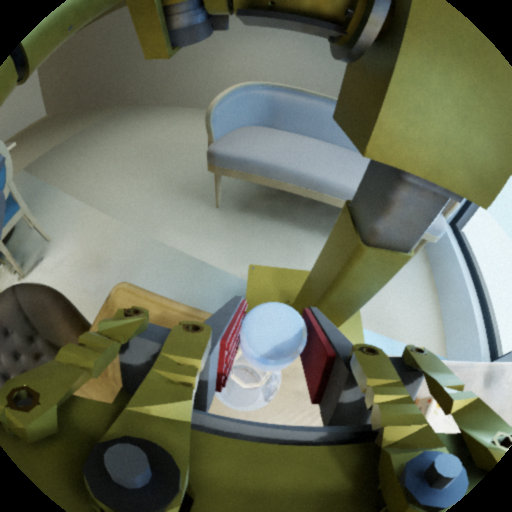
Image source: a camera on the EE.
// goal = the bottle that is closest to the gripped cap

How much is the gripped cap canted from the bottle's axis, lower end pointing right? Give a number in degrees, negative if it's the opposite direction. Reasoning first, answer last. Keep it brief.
Lower end at [270, 343]
20 mm back along its center line: [273, 333]
If it were straight, that would be at [277, 332]
The difference has a component of 3.6 px left
At about 2.14 px/mm, that's 3.6 / 2.14 = 1.7 mm
Its top leans asin(1.7 / 20) = 5° that way, so its lower end points right
Final answer: 5
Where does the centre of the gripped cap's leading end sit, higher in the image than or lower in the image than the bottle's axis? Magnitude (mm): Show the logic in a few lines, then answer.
Lower end at [270, 343], bottle at [251, 365]
Gap along the axis ≈ 16.9 mm
Pushed straight on, it lands at [265, 350]
Its miss has a component of 15.2 px up in the image
Scale that way ≈ 1.58 px/mm
Offset = 15.2 / 1.58 = 9.6 mm
Final answer: 9.6 mm higher
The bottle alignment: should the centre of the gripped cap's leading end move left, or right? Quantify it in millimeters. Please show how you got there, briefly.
Lower end at [270, 343], bottle at [251, 365]
Gap along the axis ≈ 16.9 mm
Pushed straight on, it lands at [265, 350]
Its miss has a component of 14.0 px right
Scale that way ≈ 1.66 px/mm
Offset = 14.0 / 1.66 = 8.4 mm
Final answer: 8.4 mm left
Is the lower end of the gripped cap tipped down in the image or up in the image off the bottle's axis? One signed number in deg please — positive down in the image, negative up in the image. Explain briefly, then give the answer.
Lower end at [270, 343]
20 mm back along its center line: [273, 333]
If it were straight, that would be at [277, 332]
The difference has a component of 0.8 px down in the image
At about 2.04 px/mm, that's 0.8 / 2.04 = 0.4 mm
Its top leans asin(0.4 / 20) = 1° that way, so its lower end points up in the image
Final answer: -1
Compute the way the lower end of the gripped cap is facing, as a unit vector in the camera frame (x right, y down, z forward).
[-0.03, 0.60, 0.80]
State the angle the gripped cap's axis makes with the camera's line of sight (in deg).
15
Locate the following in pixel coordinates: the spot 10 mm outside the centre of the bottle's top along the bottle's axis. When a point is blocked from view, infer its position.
[253, 362]
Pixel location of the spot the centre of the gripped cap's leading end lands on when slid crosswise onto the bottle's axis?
[254, 360]
